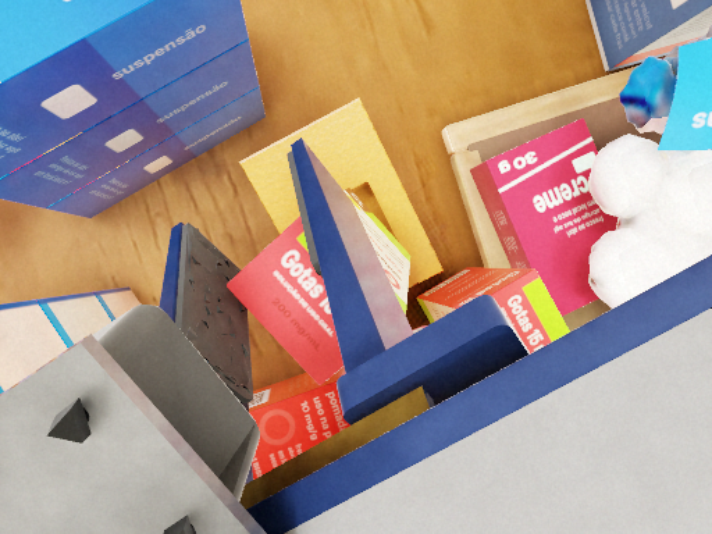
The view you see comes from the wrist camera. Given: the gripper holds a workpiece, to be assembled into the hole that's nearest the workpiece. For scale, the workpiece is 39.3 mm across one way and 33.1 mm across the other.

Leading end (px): (351,247)
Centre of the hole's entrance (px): (353,240)
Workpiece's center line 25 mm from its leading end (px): (343,257)
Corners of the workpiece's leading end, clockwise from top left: (292,238), (349,186), (411,256), (353,305)
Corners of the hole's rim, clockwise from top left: (296,217), (367,181), (408,262), (340,295)
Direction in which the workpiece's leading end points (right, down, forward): [0.11, -0.20, 0.97]
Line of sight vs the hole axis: 13.9°
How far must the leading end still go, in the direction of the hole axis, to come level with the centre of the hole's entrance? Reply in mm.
Unclear when looking along the axis: roughly 0 to 21 mm. A look from the side would help.
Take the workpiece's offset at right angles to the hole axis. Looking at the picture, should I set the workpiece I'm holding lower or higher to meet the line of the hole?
higher
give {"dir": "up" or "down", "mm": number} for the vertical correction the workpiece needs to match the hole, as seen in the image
{"dir": "up", "mm": 1}
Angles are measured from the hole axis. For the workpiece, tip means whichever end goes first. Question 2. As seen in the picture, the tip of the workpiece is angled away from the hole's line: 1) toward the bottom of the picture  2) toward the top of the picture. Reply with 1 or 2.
1
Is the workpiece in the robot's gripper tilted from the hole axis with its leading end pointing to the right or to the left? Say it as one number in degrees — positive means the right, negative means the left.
6.0
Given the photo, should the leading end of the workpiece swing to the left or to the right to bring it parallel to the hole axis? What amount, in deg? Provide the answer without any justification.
Left, 6.0°
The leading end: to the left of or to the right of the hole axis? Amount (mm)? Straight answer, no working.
Left, 1 mm
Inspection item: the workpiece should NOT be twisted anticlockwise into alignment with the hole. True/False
True
